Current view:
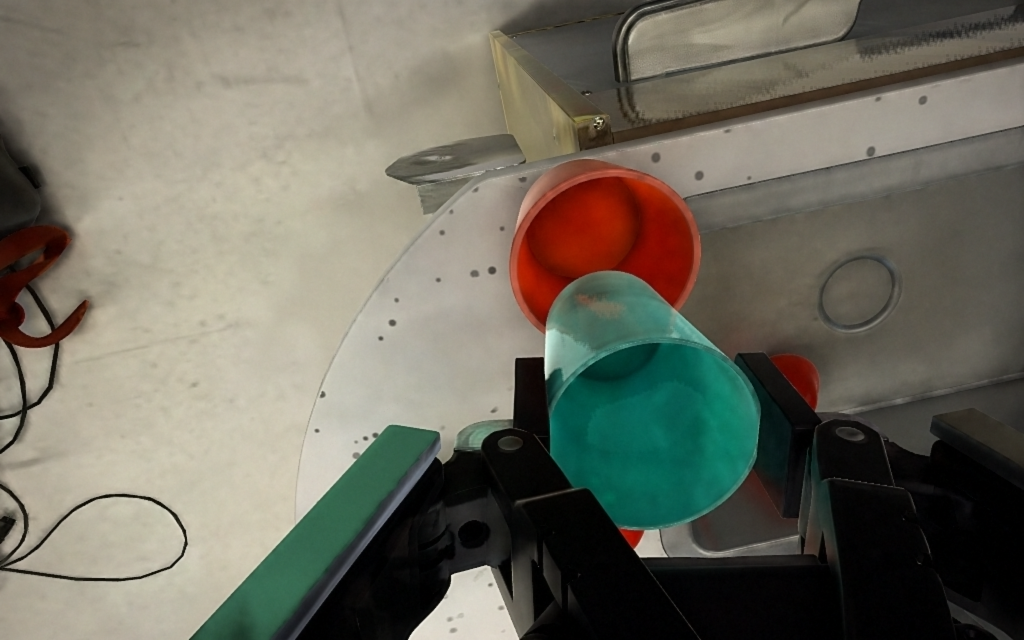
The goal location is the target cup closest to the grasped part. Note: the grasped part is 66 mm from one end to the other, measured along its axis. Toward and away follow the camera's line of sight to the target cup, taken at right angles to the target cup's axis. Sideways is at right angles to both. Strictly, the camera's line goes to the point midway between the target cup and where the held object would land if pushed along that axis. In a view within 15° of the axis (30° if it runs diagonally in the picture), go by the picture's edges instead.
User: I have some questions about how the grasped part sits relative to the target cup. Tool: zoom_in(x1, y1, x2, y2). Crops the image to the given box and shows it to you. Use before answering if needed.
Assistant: zoom_in(380, 100, 890, 610)
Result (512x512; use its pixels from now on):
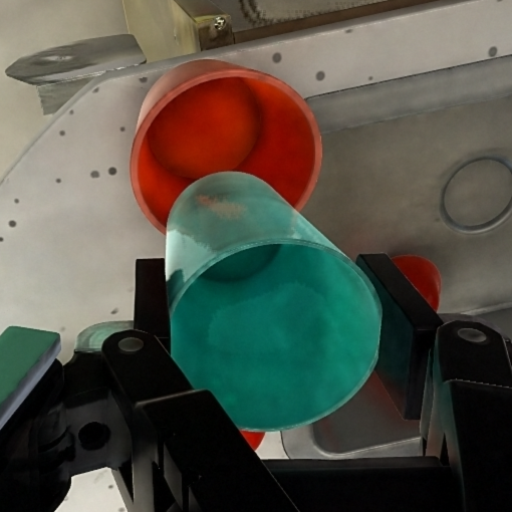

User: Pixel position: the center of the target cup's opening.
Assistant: (227, 166)

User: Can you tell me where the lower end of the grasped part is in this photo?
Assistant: (226, 227)

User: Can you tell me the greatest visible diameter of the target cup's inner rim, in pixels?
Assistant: 181 px

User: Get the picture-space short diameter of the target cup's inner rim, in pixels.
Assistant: 162 px

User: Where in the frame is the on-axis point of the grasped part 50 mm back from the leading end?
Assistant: (258, 306)

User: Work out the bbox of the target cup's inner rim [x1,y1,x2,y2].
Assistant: [137, 77, 315, 245]

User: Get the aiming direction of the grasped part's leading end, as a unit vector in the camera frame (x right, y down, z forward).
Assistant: [-0.03, -0.37, 0.93]

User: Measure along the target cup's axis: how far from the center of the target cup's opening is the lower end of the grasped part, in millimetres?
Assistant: 4.4 mm

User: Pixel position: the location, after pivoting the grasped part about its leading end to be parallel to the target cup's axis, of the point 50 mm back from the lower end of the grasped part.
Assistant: (269, 320)

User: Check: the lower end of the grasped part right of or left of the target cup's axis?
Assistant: Left

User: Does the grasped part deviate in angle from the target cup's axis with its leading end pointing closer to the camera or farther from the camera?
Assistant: Farther

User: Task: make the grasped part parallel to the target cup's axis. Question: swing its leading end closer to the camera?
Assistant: Yes

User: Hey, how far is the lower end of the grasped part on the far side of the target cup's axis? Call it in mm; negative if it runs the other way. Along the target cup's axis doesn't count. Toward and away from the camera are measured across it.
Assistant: 16.3

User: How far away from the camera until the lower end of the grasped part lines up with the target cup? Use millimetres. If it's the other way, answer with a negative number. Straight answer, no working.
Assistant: -16.3
